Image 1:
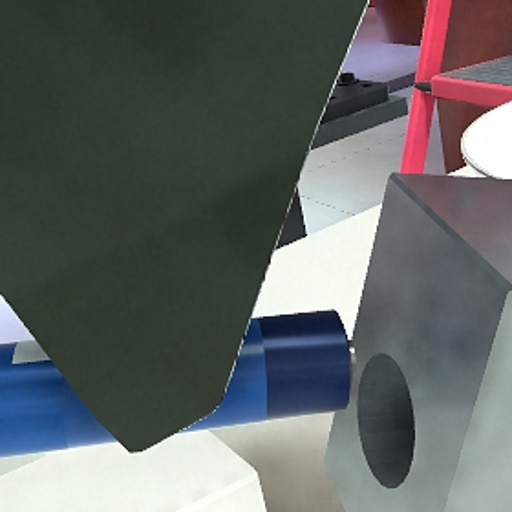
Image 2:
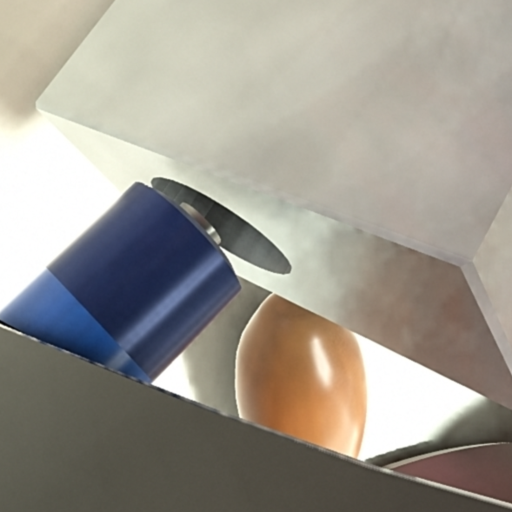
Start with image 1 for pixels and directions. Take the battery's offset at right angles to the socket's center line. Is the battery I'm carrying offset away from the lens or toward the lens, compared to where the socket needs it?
It's offset away from the lens.
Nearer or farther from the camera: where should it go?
nearer
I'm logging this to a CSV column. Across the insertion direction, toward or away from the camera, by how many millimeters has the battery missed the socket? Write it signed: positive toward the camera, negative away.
-3.6
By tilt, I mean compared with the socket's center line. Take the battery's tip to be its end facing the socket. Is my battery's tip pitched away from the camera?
No.
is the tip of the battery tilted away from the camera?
no
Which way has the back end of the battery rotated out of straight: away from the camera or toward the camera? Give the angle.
Away from the camera, 11°
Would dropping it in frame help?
Yes
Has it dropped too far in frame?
No
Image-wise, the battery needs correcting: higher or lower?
Lower
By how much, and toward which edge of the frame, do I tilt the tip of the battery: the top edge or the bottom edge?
3° toward the bottom edge
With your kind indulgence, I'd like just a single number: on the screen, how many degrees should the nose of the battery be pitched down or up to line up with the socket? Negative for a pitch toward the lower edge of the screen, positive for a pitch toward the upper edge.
-3°
